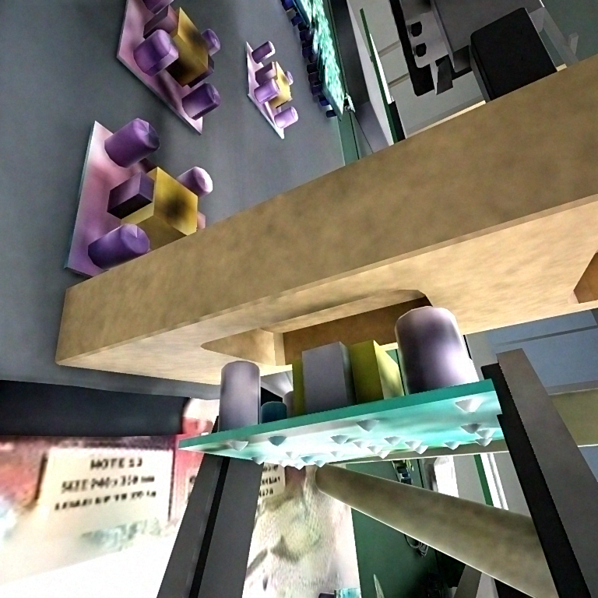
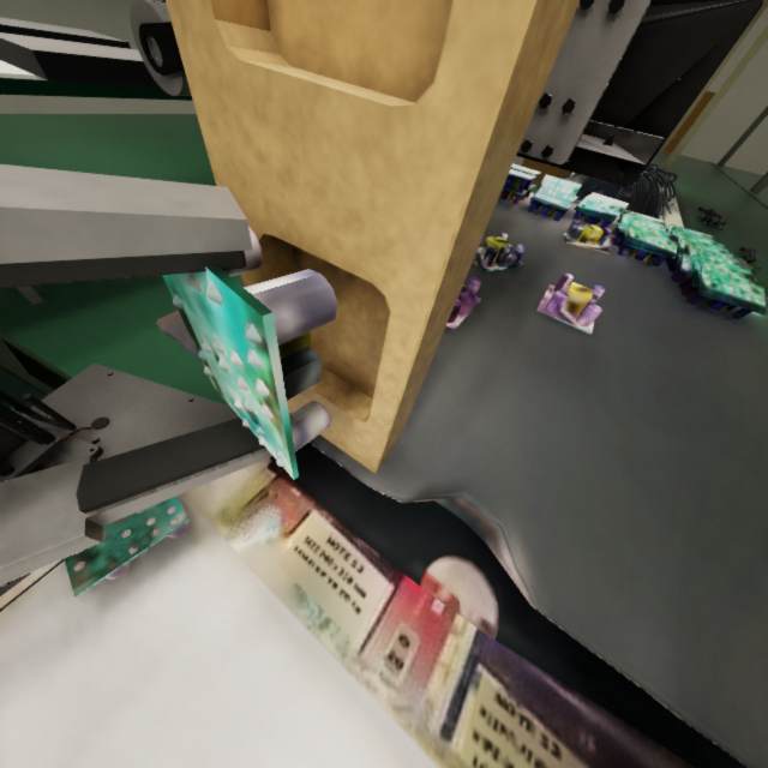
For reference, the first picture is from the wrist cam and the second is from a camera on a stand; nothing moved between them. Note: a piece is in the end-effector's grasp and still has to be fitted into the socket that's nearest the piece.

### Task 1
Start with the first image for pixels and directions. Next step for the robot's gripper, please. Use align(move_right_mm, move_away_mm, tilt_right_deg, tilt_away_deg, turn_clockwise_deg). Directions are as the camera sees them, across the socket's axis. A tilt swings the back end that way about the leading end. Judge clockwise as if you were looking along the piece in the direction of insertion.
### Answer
align(-4.1, 5.1, 1, 10, 0)
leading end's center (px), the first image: x=348, y=363
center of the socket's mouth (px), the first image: x=327, y=338
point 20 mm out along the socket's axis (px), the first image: x=338, y=425
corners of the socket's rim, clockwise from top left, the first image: x=189, y=345, x=420, y=283, x=448, y=331, x=278, y=367
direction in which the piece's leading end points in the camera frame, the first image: [-0.06, -0.85, 0.53]
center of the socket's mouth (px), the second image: x=321, y=345
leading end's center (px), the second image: x=291, y=338
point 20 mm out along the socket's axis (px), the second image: x=266, y=387
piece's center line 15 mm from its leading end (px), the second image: x=233, y=363
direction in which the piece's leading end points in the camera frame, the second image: [0.66, -0.48, 0.58]
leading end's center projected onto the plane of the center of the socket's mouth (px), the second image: x=311, y=324
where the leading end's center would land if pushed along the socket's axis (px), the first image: x=343, y=330
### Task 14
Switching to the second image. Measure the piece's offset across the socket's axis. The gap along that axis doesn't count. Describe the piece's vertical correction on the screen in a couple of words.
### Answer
Move it down
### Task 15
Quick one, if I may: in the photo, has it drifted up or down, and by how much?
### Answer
Up, 6.1 mm
